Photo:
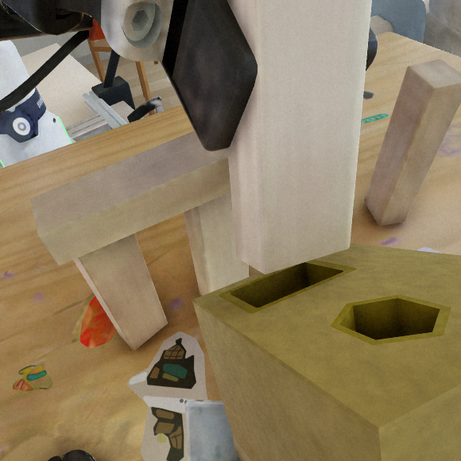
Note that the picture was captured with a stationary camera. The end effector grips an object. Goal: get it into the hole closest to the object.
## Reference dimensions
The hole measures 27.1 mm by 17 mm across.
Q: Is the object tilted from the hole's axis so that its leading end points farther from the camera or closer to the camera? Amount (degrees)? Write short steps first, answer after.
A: If it were straight, the object would be seen about 73° from end-on
It's seen about 68° from end-on
Its rear end leans 73 - 68 = 5° closer to the camera, so its leading end points farther from the camera
Answer: Farther, 5°
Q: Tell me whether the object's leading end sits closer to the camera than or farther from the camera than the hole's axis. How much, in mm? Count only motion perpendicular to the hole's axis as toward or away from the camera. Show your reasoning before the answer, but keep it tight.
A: Leading end at (290, 253), hole at (283, 282)
Gap along the axis ≈ 8.8 mm
Pushed straight in, it lands at (296, 284)
Its miss has a component of 3.9 px closer to the camera
Scale that way ≈ 1.31 px/mm
Offset = 3.9 / 1.31 = 3.0 mm
Answer: Closer, 3.0 mm
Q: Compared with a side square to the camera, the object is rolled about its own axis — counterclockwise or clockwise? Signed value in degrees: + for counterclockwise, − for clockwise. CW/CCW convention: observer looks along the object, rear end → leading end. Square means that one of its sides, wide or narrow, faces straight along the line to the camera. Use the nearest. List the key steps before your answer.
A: Across its leading end, its midline runs from (248, 266) to (330, 241)
Square to the camera, that would run from (242, 255) to (343, 251)
So it's rolled about 36° counterclockwise
Answer: +36
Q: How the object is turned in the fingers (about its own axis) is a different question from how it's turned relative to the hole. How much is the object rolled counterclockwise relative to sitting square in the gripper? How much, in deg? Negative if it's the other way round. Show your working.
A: Across its leading end, its midline runs from (248, 266) to (330, 241)
Square in the fingers, that would run from (251, 267) to (327, 240)
So it's rolled about 5° clockwise
Answer: -5
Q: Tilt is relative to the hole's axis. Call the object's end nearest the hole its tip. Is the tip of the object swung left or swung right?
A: It's swung left.
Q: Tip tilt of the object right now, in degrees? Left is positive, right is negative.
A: +9°
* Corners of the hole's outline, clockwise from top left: (227, 293), (303, 262), (345, 271), (257, 308)
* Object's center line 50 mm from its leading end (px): (291, 10)
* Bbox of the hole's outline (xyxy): [227, 262, 345, 308]
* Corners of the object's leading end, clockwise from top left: (235, 257), (312, 235), (350, 249), (264, 275)
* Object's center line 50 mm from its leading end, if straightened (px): (250, 31)
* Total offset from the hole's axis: 4.4 mm
